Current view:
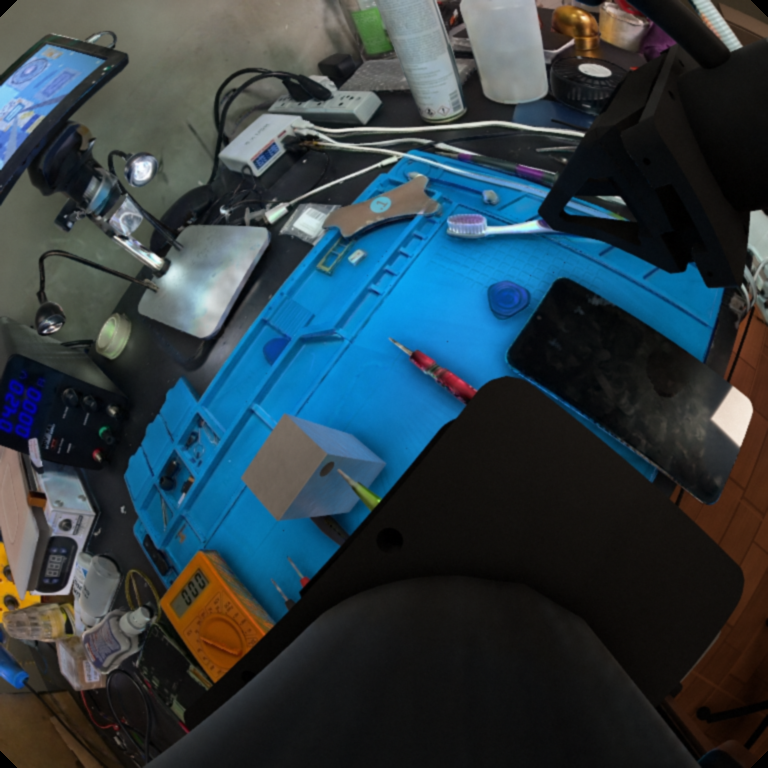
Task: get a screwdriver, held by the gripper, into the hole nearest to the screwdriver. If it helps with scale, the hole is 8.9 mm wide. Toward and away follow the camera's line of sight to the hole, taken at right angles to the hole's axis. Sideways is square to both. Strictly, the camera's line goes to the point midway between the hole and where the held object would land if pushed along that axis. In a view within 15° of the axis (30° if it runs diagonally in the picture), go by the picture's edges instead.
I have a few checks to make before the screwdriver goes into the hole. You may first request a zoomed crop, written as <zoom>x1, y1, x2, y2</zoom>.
<zoom>290, 430, 390, 530</zoom>
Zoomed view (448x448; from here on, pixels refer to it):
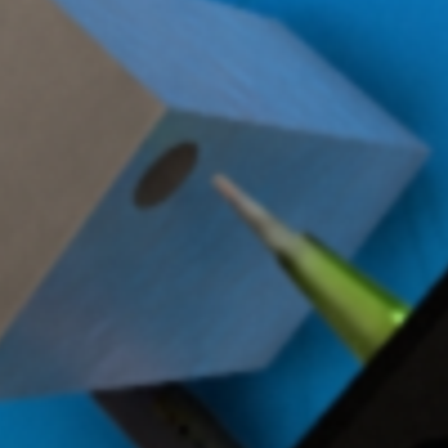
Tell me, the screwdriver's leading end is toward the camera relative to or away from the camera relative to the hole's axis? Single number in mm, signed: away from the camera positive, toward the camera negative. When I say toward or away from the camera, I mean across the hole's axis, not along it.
+2.5
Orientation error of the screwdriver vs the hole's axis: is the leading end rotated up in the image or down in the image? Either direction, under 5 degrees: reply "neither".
neither
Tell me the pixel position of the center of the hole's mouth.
(166, 175)
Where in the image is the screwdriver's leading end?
(215, 177)
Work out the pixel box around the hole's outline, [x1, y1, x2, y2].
[133, 141, 198, 209]
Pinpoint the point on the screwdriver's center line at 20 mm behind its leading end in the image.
(356, 309)
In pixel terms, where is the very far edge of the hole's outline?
(179, 187)
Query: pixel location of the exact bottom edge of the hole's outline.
(135, 208)
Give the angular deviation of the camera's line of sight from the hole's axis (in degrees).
66 degrees
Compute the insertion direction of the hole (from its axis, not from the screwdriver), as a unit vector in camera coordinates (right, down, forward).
[-0.73, -0.53, 0.43]
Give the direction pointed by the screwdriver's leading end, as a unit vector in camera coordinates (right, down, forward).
[-0.72, -0.55, 0.42]
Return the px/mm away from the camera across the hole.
4.0
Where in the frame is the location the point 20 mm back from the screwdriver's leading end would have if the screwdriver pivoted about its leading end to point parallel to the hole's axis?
(358, 306)
